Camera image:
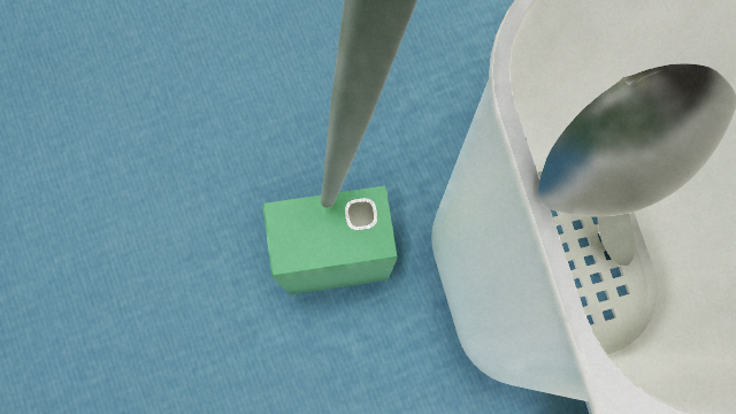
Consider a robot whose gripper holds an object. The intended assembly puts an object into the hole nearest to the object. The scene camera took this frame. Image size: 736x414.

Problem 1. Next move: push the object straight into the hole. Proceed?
Not yet. Swing the object's top 5 degrees left and 3 degrees toward the top of the picture, pivoting on its bottom. Shift the object 8.3 mm right and 2.0 mm toward the bottom of the picture. Then push it straight in.

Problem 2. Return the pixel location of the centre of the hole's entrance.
(361, 214)

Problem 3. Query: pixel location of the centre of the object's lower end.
(327, 201)

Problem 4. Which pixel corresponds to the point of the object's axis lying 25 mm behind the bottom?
(332, 182)

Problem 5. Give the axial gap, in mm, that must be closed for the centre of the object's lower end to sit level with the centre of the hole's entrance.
Hard to tell from nearly end-on: about 0 to 12 mm. A side view would help.

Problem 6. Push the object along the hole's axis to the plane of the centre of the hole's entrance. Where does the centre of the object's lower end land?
(328, 205)

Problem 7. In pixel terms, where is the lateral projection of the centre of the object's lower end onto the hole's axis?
(361, 210)
